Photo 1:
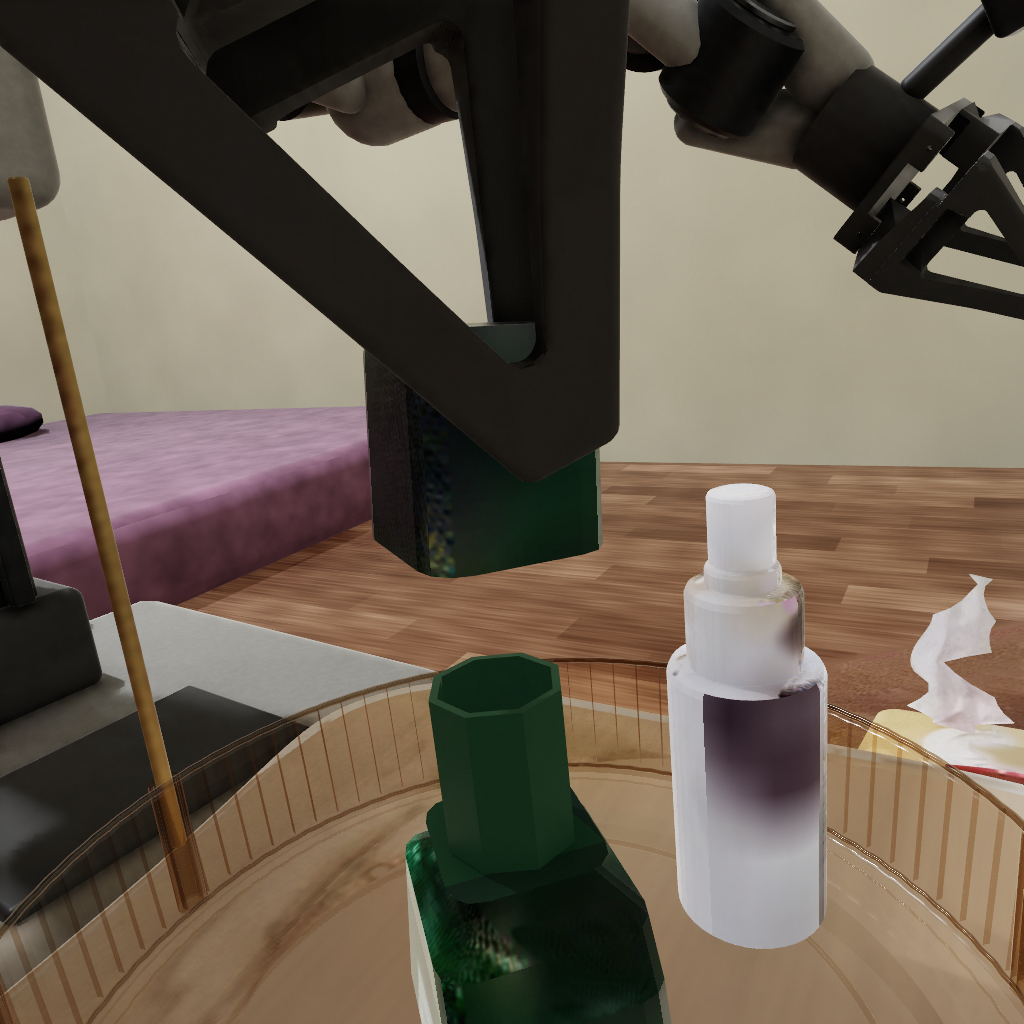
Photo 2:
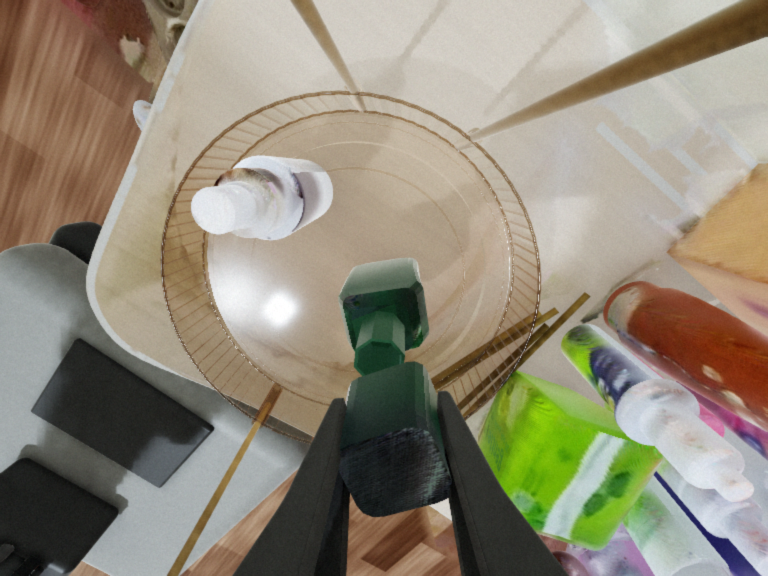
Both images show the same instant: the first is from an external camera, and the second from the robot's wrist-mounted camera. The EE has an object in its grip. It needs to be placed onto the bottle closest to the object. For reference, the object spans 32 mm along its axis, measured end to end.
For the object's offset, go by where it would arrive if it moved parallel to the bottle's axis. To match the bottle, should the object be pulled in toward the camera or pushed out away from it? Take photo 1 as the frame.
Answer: Pushed out
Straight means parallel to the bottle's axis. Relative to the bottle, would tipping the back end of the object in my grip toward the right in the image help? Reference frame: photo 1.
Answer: No
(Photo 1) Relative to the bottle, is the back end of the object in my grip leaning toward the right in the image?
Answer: Yes
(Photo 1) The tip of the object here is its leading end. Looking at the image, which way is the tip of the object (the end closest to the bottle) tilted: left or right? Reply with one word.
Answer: left
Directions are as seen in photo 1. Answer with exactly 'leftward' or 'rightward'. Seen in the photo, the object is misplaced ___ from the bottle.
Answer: rightward
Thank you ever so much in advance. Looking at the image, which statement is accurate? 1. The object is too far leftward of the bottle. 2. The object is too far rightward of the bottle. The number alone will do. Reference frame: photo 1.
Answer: 2
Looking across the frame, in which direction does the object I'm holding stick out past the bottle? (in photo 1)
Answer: To the right.
